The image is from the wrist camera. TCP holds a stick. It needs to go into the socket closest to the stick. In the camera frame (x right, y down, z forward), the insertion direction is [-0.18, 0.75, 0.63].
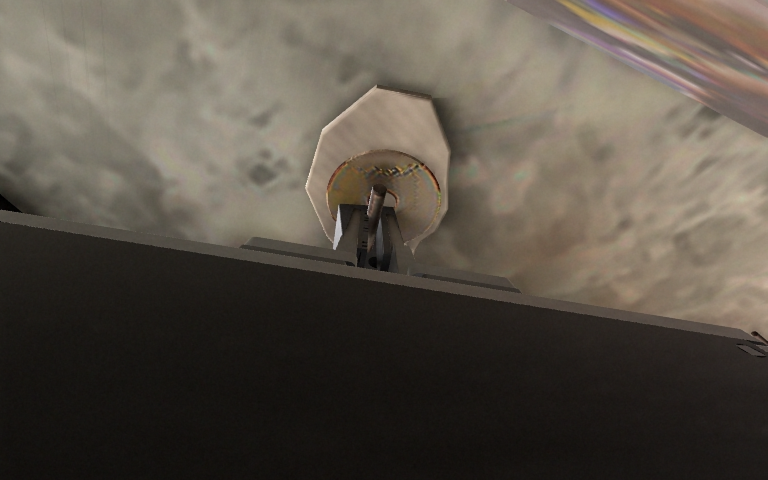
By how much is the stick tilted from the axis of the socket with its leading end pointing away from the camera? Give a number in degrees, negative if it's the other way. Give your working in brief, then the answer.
If it were straight, the stick would be seen about 49° from end-on
It's seen about 37° from end-on
Its tail end leans 49 - 37 = 12° towards the camera, so its leading end points away from the camera
So: 12
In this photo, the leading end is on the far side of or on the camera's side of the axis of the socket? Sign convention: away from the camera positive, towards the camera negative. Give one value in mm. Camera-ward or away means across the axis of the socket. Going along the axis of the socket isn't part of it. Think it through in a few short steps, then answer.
Leading end at (366, 247), socket at (376, 262)
Gap along the axis ≈ 5.8 mm
Pushed straight in, it lands at (364, 255)
Its miss has a component of 3.8 px away from the camera
Scale that way ≈ 1.29 px/mm
Offset = 3.8 / 1.29 = 2.9 mm
So: 2.9
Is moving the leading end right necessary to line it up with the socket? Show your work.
Leading end at (366, 247), socket at (376, 262)
Gap along the axis ≈ 5.8 mm
Pushed straight in, it lands at (364, 255)
Its miss has a component of 12.9 px left
Scale that way ≈ 1.91 px/mm
Offset = 12.9 / 1.91 = 6.8 mm
So: Yes
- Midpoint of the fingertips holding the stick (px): (371, 224)
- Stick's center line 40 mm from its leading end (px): (378, 193)
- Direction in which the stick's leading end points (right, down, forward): [-0.17, 0.61, 0.78]
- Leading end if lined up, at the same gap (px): (378, 254)
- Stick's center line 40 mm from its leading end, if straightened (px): (379, 182)
